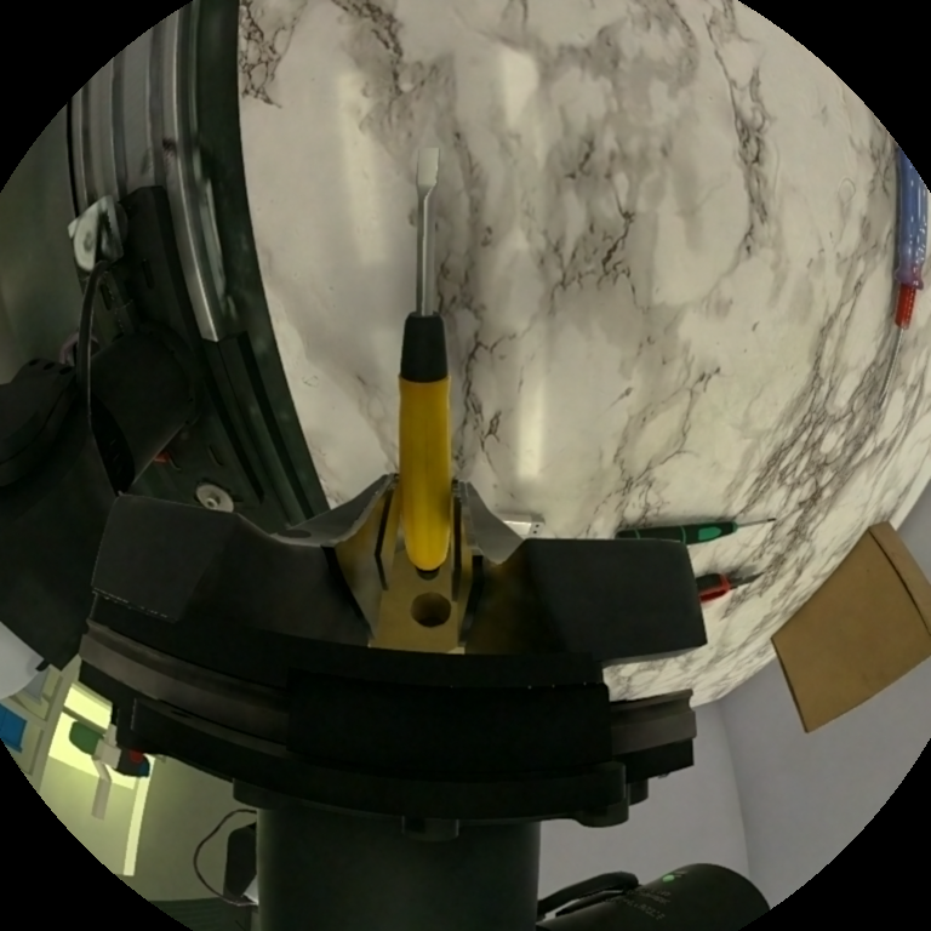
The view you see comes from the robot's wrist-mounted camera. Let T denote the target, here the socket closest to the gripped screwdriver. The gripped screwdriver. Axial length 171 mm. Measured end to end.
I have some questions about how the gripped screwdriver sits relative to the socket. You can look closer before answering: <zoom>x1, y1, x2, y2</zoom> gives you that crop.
<zoom>320, 440, 530, 650</zoom>
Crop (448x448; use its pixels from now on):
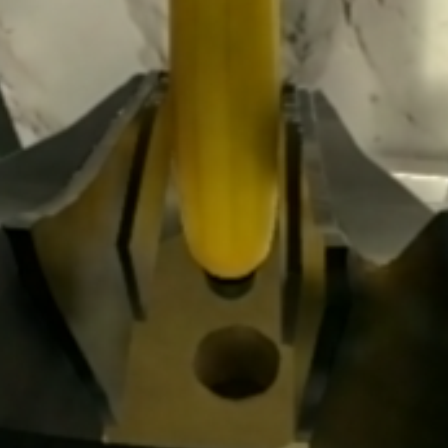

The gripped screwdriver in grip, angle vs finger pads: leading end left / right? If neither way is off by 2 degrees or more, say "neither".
neither

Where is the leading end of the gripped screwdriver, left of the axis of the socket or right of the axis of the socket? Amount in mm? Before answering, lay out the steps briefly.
Leading end at (231, 286), socket at (236, 361)
Gap along the axis ≈ 29.5 mm
Pushed straight in, it lands at (234, 350)
Its miss has a component of 2.3 px left
Scale that way ≈ 3.9 px/mm
Offset = 2.3 / 3.9 = 0.6 mm
So: Left, 0.6 mm

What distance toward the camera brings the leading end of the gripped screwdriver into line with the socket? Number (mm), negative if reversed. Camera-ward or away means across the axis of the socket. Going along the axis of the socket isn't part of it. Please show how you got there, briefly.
Leading end at (231, 286), socket at (236, 361)
Gap along the axis ≈ 29.5 mm
Pushed straight in, it lands at (234, 350)
Its miss has a component of 10.9 px away from the camera
Scale that way ≈ 3.31 px/mm
Offset = 10.9 / 3.31 = 3.3 mm
So: 3.3

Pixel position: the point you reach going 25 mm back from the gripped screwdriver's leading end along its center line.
(228, 216)

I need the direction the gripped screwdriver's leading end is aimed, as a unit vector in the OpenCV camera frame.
[-0.05, 0.79, 0.61]

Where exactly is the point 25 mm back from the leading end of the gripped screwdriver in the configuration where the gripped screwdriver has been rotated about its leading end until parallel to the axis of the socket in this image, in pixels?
(228, 217)

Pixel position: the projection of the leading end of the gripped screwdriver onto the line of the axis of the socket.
(234, 298)
